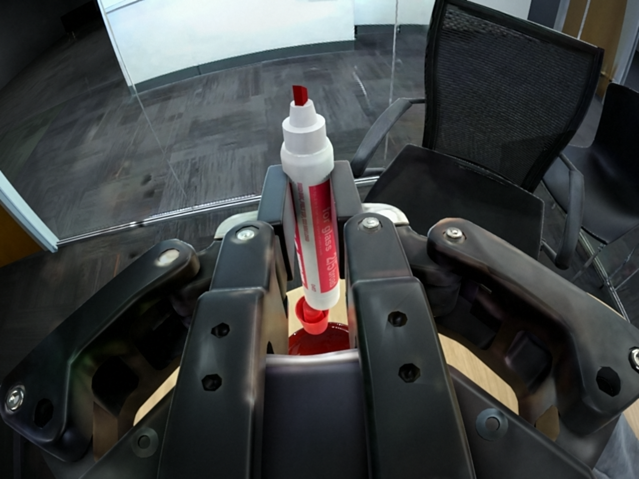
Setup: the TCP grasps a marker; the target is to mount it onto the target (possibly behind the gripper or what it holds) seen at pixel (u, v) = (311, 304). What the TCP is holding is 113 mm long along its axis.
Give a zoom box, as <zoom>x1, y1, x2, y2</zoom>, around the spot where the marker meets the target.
<zoom>270, 230, 370, 330</zoom>
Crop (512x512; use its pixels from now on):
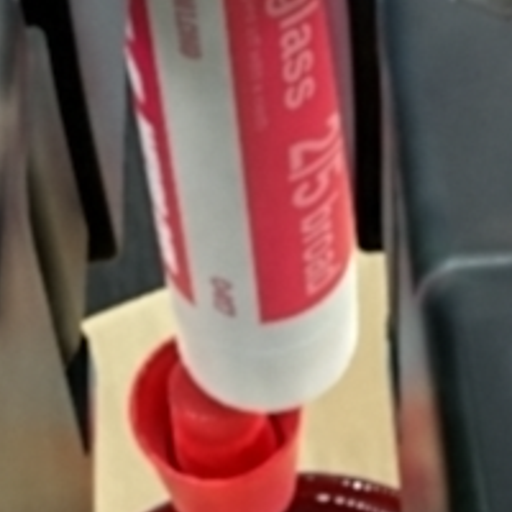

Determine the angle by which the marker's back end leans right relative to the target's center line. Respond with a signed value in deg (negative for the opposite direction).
1

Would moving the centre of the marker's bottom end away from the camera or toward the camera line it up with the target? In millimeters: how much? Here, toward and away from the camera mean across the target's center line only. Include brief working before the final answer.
Bottom at (268, 336), target at (210, 382)
Gap along the axis ≈ 2.9 mm
Pushed straight on, it lands at (269, 348)
Its miss has a component of 22.2 px away from the camera
Scale that way ≈ 8.68 px/mm
Offset = 22.2 / 8.68 = 2.6 mm
=> Toward, 2.6 mm

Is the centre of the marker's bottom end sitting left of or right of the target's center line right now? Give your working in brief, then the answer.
Bottom at (268, 336), target at (210, 382)
Gap along the axis ≈ 2.9 mm
Pushed straight on, it lands at (269, 348)
Its miss has a component of 64.2 px right
Scale that way ≈ 9.67 px/mm
Offset = 64.2 / 9.67 = 6.6 mm
=> Right

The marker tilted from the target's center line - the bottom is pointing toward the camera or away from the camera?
Toward

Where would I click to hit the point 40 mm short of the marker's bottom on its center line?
(240, 92)

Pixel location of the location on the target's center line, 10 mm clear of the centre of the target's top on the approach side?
(201, 339)

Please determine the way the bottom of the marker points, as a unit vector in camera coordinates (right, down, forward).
[0.06, 0.65, 0.76]

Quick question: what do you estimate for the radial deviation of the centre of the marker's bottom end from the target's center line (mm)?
7.1 mm
